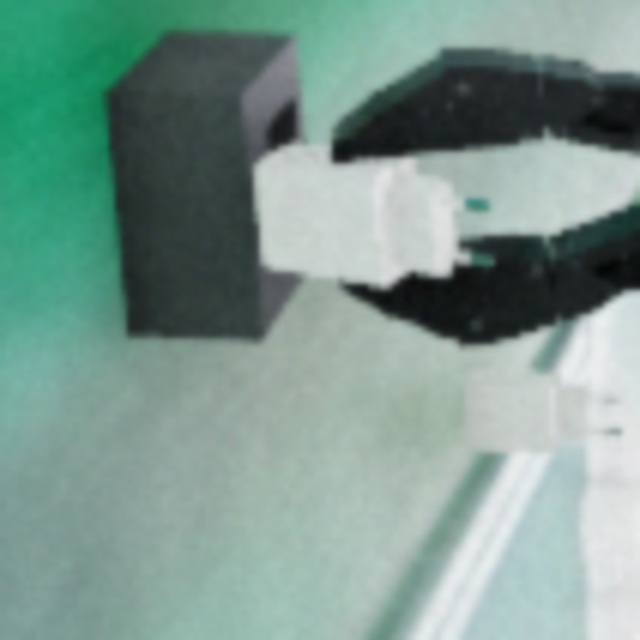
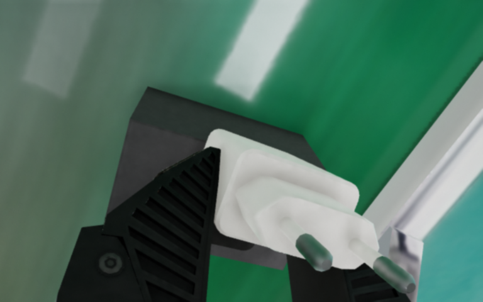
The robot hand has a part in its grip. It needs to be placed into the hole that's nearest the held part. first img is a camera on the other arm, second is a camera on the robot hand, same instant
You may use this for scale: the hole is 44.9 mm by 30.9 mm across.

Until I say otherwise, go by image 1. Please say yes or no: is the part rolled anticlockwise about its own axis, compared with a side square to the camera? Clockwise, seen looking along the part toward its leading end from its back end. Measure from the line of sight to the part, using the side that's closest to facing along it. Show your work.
Across its leading end, its midline runs from (272, 150) to (282, 258)
Square to the camera, that would run from (287, 147) to (267, 262)
So it's rolled about 25° anticlockwise
Answer: yes

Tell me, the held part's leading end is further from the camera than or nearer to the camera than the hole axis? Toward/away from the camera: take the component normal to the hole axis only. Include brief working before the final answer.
Image 1: leading end at (277, 204), hole at (285, 167)
Image 2: leading end at (245, 169), hole at (218, 217)
Let g be the gap along the axis, d the offset away from image 1's camera, and s the offset downward in image 1
s ≈ 13.0 mm
In image 1 it looks -2.0 mm out along the axis: 0.94 g + 0.34 d = -2.0
In image 2 it looks 12.4 mm across the axis (right is positive): -0.73 d - 0.68 s = 12.4
Solving: g = 8.4 mm, d = -29.1 mm
Answer: nearer

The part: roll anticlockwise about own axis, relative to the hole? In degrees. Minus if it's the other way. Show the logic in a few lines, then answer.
Across its leading end, its midline runs from (272, 150) to (282, 258)
Matched to the hole, that would run from (270, 152) to (284, 256)
So it's rolled about 4° clockwise
Answer: -4

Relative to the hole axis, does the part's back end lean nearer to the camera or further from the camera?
nearer

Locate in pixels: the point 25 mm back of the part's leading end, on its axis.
(335, 212)

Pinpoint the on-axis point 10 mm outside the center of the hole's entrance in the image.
(311, 168)

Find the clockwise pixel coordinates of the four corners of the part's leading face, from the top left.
(251, 163), (293, 138), (303, 244), (260, 272)

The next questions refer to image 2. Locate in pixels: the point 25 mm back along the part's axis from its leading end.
(262, 184)

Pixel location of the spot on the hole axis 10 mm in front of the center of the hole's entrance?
(219, 231)

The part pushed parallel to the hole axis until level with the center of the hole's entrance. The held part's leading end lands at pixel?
(243, 160)

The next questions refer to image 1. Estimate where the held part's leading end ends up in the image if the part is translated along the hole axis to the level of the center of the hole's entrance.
(255, 203)
